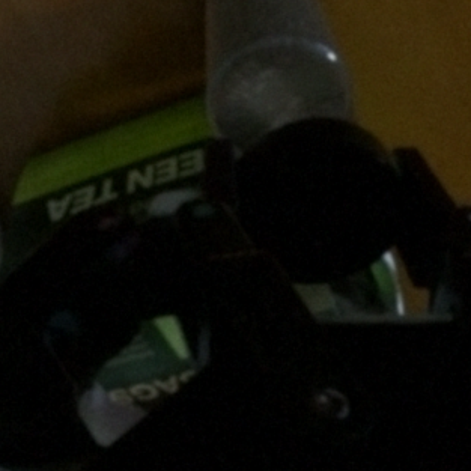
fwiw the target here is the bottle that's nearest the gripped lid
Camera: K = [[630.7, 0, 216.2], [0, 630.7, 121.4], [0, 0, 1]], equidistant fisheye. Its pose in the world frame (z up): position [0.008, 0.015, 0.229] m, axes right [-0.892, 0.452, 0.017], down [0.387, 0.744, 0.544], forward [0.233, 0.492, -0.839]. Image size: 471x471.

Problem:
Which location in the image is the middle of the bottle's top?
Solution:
(282,109)
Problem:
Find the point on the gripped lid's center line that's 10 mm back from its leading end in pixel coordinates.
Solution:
(318,215)
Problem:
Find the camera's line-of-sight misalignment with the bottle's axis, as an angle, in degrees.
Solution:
32
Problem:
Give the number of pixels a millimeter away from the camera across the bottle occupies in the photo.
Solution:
3.0
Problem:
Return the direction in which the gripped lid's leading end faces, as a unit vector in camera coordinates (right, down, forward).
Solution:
[0.01, -0.49, 0.87]
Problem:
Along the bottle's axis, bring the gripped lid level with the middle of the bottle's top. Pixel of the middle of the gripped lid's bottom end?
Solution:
(302,139)
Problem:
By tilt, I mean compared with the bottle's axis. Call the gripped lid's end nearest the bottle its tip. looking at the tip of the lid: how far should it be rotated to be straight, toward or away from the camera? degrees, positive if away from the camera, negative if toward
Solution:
-4°
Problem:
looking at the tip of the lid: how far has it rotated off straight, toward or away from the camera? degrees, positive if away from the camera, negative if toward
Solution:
+4°
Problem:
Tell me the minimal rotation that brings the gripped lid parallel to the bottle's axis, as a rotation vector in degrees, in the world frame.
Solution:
[-4, 0, 0]
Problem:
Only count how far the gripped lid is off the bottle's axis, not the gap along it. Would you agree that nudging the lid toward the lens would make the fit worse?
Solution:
No
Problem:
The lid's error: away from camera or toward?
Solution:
Away from the camera.
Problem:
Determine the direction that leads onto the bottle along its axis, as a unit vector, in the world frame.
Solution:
[0.00, 0.00, -1.00]
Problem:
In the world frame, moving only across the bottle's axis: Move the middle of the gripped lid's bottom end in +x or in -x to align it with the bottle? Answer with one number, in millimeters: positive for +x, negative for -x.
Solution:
1.0
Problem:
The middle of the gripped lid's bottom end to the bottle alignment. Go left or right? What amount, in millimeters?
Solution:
3.7 mm left
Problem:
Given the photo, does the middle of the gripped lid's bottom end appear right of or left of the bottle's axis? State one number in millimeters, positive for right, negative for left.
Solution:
3.7
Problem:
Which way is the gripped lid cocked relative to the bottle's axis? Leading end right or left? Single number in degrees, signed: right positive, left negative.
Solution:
0
